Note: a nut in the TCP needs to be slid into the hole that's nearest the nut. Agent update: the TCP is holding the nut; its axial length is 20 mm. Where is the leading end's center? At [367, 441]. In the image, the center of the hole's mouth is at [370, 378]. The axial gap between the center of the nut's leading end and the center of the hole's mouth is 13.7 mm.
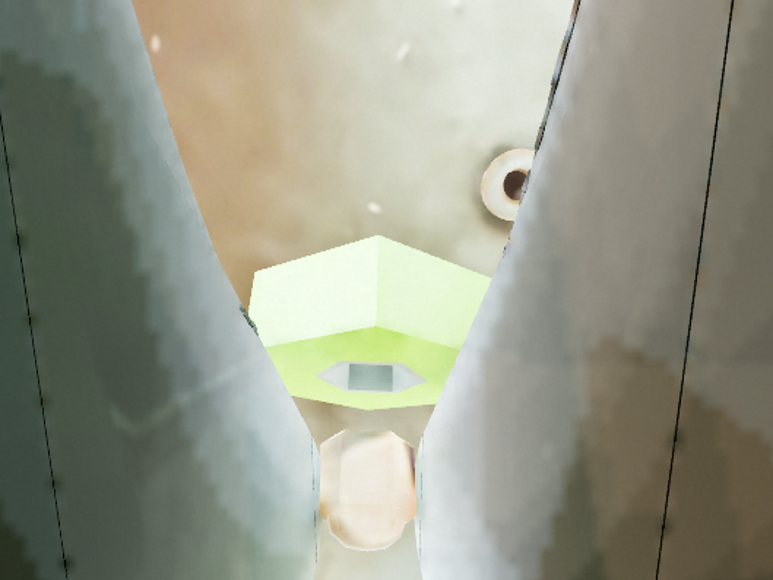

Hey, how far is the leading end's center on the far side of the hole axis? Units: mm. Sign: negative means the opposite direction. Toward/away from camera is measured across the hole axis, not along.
-0.2

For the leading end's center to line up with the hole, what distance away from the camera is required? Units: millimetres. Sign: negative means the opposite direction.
0.2

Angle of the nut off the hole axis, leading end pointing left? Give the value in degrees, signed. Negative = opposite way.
1

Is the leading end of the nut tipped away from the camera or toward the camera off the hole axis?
Away

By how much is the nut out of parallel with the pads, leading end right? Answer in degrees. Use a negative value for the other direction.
1

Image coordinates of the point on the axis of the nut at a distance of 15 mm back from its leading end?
[365, 518]

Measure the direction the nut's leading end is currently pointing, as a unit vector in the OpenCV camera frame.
[0.04, -0.85, 0.53]

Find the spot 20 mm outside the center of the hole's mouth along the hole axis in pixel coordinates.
[367, 473]

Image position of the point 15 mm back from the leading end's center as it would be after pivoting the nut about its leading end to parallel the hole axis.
[364, 519]

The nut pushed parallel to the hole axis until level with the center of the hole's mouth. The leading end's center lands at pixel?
[369, 378]
